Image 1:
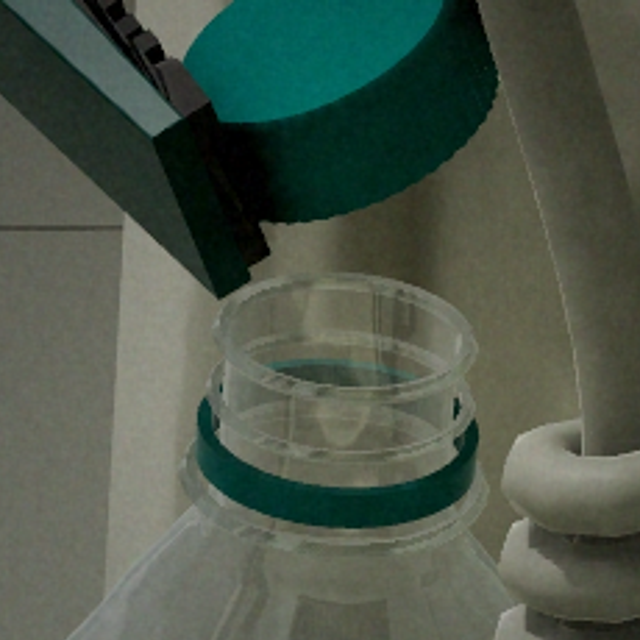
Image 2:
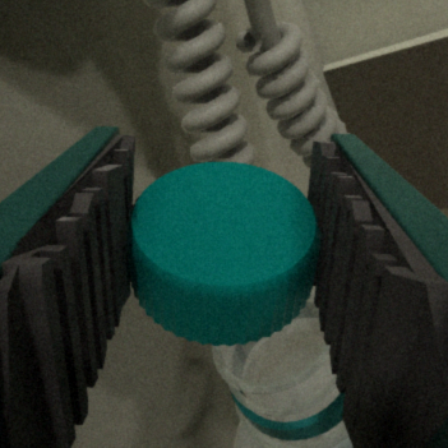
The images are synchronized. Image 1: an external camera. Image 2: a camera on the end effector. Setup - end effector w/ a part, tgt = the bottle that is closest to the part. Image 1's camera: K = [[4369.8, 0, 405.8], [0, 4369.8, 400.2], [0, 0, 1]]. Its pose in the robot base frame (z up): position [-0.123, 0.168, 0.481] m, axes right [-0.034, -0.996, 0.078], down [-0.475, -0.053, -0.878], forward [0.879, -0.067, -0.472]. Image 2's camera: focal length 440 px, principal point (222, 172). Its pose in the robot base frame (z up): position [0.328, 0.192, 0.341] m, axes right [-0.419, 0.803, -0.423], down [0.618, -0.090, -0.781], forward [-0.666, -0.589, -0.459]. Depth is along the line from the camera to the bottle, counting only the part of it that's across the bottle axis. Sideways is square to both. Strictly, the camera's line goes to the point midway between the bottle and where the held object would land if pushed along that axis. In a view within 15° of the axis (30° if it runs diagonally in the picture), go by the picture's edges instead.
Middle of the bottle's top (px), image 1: (345, 329)
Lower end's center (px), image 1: (354, 125)
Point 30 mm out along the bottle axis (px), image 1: (367, 67)
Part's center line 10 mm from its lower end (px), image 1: (318, 48)
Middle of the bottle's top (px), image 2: (271, 325)
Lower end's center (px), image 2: (222, 264)
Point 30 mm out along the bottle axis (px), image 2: (207, 218)
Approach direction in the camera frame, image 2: [0.42, 0.78, 0.46]
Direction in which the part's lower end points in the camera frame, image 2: [-0.03, 0.81, 0.59]
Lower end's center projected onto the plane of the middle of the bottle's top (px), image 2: (268, 339)
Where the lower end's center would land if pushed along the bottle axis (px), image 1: (339, 314)

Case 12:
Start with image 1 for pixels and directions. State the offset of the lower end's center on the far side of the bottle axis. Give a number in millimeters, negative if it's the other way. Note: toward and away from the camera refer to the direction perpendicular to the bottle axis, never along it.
+3

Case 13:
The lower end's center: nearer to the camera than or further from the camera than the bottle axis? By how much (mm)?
3 mm further

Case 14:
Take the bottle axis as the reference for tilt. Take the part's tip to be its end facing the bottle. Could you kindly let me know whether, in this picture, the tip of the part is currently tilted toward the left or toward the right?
The tip is tilted toward the right.

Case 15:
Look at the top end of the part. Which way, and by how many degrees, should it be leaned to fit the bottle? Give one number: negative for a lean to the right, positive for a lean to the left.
-26°

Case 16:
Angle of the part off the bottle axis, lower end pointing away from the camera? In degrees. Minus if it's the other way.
+9

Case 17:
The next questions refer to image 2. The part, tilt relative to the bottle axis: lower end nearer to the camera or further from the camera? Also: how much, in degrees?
15° further

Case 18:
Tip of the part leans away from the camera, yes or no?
Yes
